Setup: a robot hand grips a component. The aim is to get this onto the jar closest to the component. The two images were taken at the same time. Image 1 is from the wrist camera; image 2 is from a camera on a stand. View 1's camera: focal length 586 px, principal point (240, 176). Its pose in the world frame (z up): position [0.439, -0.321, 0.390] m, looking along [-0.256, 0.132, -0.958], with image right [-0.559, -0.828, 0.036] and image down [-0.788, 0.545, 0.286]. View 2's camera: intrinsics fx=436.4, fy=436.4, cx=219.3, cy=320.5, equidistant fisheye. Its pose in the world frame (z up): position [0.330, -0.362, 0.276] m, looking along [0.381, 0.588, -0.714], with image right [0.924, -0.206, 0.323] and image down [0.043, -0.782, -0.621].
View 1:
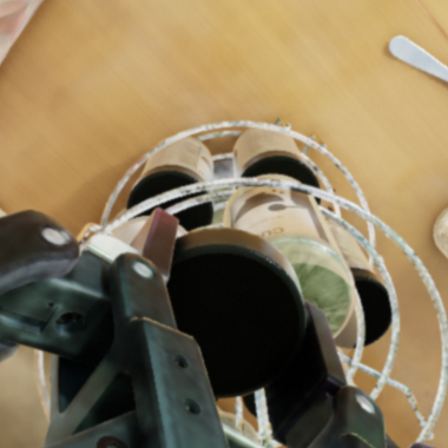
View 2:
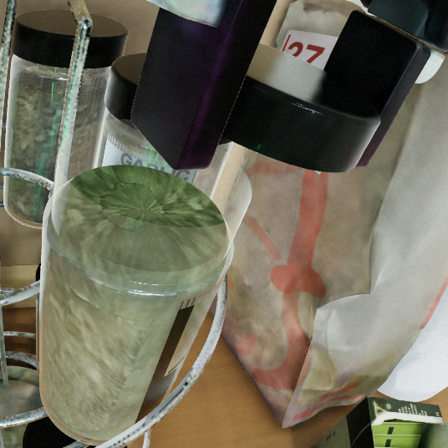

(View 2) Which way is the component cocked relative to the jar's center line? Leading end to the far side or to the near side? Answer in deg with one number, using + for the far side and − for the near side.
-1

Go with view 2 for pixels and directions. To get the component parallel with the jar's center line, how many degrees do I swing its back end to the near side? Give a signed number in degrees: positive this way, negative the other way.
1

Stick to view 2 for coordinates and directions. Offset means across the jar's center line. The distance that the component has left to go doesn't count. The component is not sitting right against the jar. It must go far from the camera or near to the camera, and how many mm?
Near to the camera, by 19 mm.

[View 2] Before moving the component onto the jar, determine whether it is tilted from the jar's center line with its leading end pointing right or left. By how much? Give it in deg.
0°
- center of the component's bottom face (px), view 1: (220, 302)
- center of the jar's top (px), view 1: (292, 303)
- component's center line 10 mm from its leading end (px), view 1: (219, 321)
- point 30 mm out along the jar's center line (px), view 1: (305, 357)
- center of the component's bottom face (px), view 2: (266, 117)
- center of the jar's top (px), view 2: (144, 210)
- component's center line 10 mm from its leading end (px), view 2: (284, 78)
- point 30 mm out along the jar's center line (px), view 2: (184, 81)
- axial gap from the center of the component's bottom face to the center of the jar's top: 22 mm
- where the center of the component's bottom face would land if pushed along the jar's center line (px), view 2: (233, 193)
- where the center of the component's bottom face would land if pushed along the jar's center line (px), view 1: (220, 267)
